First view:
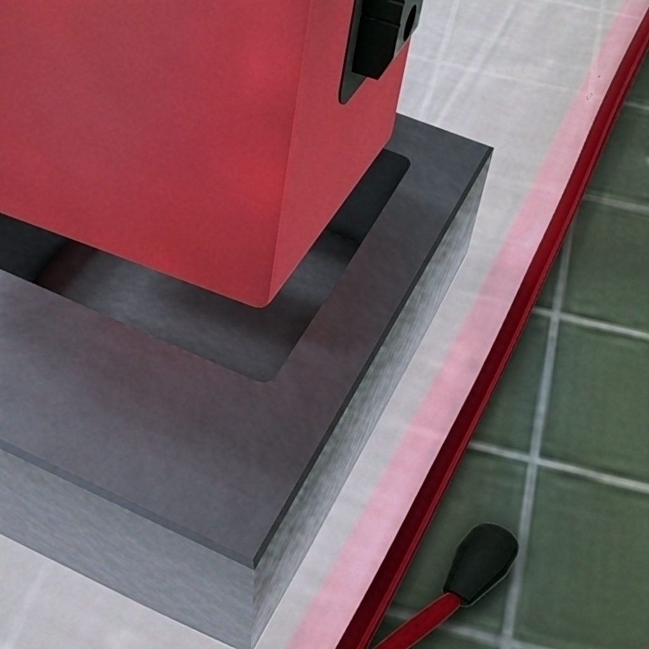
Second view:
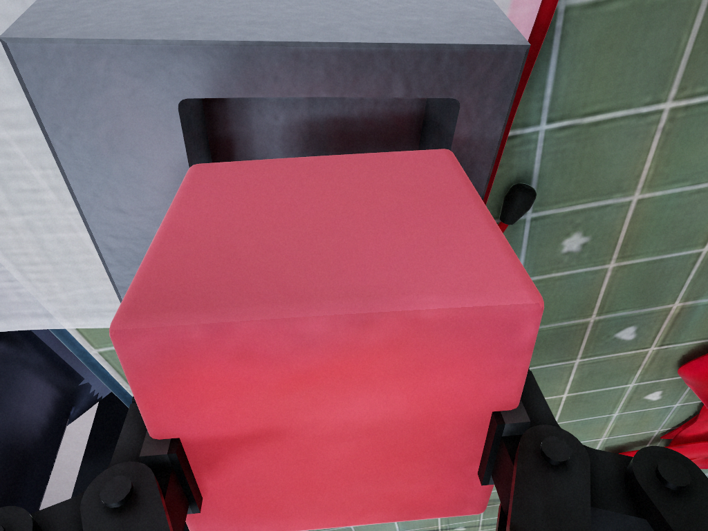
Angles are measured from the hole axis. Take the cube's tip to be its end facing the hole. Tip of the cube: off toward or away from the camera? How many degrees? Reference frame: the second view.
Away, 10.0°

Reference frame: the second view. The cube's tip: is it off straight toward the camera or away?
Away, by 10.0°.

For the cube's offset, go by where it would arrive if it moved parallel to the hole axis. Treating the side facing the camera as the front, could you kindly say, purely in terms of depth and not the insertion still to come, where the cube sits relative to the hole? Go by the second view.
Behind it

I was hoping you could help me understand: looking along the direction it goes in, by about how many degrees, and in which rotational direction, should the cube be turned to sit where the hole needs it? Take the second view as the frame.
2.6° clockwise

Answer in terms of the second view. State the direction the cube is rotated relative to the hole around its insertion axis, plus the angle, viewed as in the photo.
counterclockwise, 2.6°

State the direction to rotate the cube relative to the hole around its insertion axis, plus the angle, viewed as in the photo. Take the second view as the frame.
clockwise, 2.6°
